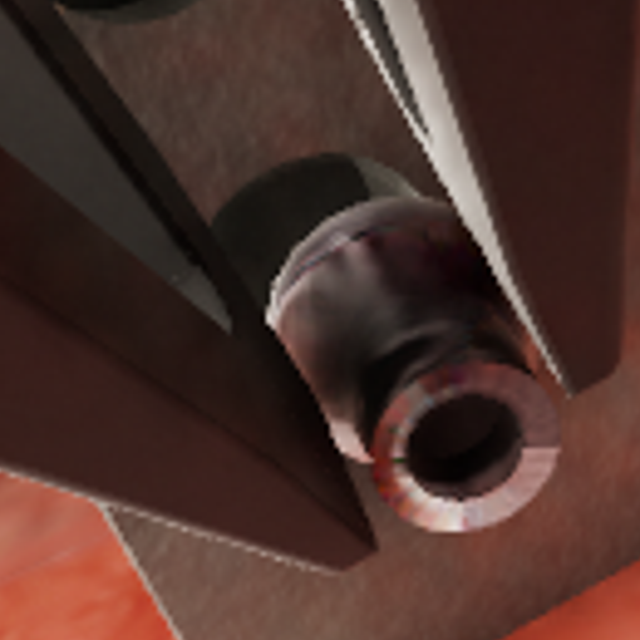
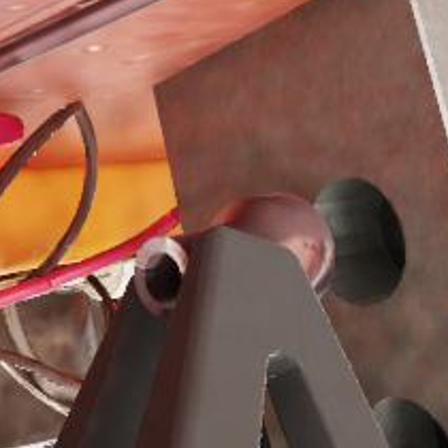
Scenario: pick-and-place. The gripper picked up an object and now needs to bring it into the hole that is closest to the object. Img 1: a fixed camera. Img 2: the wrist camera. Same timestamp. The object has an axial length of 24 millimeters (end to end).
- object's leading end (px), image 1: [386, 308]
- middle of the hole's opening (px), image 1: [317, 281]
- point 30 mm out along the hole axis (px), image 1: [476, 400]
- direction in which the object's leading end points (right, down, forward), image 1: [-0.06, -0.45, 0.89]
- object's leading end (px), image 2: [293, 249]
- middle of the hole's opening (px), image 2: [354, 242]
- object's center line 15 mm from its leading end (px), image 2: [218, 265]
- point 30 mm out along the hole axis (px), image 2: [177, 278]
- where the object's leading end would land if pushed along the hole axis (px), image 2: [345, 239]
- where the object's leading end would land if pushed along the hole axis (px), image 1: [343, 277]
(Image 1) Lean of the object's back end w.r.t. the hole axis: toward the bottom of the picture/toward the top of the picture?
down
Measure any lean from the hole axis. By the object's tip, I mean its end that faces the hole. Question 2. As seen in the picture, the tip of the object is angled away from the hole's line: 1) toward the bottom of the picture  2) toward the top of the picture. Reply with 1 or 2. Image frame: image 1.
2
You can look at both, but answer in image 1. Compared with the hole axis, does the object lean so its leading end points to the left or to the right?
right
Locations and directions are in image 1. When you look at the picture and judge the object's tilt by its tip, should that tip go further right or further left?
The tip should go further left.
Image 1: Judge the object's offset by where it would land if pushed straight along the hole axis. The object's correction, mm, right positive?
-2 mm
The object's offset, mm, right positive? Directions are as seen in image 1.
2 mm
